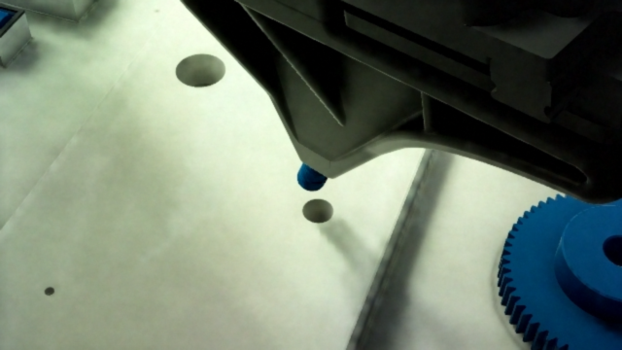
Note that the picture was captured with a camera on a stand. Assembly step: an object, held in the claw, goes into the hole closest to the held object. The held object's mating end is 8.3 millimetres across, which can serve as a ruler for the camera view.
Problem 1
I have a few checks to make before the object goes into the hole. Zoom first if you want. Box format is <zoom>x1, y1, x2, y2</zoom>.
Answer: <zoom>260, 140, 360, 240</zoom>
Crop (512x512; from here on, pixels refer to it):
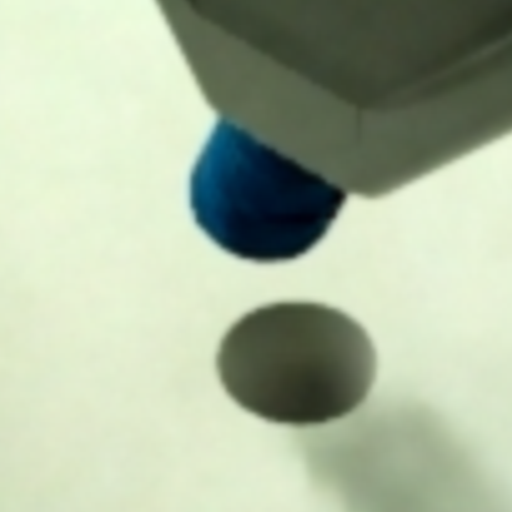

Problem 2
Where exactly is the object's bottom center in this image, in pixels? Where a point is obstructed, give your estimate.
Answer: (260, 198)

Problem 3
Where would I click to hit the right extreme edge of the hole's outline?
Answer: (377, 363)

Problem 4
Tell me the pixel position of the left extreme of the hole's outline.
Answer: (218, 359)

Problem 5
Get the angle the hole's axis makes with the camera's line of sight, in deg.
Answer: 40°

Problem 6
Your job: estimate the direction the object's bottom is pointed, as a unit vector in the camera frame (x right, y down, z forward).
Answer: [-0.23, 0.42, 0.88]

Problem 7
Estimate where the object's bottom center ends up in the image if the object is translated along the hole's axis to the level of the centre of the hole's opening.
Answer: (258, 324)

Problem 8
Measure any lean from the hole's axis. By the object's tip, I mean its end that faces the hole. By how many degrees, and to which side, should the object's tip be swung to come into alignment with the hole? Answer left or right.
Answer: 13 degrees, right

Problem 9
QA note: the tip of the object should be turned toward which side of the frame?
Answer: Right

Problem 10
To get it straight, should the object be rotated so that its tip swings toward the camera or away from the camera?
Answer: Toward the camera

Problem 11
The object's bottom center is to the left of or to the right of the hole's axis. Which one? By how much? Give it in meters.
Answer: left, 0.0023 m

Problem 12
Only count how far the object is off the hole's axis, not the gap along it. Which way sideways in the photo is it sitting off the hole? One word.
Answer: left

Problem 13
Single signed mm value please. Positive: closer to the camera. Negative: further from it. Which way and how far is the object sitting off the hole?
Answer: -2.7

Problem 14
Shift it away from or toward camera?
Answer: Toward
